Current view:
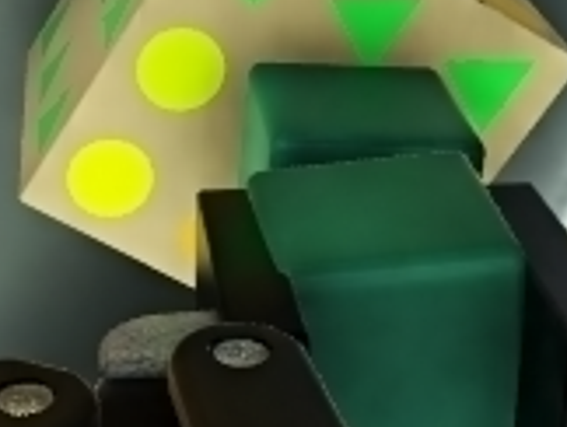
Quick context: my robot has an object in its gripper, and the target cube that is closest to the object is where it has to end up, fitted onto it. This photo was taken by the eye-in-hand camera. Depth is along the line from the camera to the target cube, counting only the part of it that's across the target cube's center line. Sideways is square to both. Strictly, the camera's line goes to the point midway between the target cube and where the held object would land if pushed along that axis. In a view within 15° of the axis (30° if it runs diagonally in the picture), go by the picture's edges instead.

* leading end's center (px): [358, 252]
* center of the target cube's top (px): [369, 238]
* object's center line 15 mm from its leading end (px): [383, 319]
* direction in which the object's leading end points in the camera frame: [-0.03, -0.40, 0.91]
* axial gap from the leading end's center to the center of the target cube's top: 2.9 mm
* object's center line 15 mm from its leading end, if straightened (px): [383, 320]
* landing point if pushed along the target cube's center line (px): [353, 241]
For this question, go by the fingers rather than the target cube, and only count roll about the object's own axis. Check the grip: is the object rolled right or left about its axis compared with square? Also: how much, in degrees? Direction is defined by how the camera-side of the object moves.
5° left
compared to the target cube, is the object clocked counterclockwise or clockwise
counterclockwise
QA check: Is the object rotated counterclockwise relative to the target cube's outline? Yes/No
Yes
